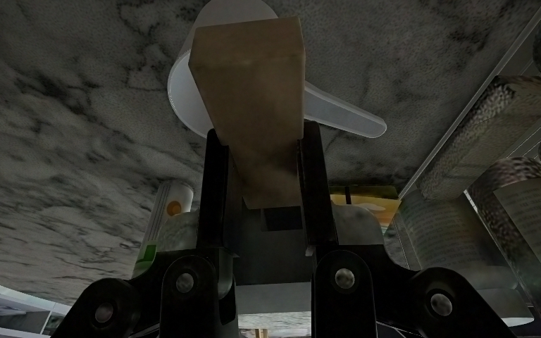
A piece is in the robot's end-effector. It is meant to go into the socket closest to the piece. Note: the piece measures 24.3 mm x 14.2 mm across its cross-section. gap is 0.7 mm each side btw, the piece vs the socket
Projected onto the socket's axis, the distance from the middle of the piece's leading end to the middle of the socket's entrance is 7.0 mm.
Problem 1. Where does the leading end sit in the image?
[273, 193]
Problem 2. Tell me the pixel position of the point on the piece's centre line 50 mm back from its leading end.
[260, 118]
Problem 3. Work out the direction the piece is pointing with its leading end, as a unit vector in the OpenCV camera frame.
[0.09, 0.53, 0.84]
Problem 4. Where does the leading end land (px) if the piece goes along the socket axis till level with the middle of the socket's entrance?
[275, 201]
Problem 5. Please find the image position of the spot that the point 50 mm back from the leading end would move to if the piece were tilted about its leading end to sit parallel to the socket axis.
[258, 104]
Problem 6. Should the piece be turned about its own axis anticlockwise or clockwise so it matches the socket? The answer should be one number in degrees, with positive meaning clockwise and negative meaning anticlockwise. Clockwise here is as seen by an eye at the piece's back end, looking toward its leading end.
0
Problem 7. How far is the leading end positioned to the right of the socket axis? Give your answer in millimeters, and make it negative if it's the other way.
-5
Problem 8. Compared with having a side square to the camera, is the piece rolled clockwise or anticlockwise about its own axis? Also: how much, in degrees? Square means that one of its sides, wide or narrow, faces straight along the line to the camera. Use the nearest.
Clockwise, 7°
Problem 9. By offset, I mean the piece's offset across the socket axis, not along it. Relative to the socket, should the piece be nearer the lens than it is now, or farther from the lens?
Nearer
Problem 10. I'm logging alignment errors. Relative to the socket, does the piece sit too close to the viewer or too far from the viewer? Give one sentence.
It sits too far from the viewer.
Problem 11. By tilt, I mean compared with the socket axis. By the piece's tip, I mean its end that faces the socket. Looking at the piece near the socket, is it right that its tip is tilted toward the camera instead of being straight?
No
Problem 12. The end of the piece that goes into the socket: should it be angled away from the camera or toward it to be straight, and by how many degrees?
Toward the camera, 7°
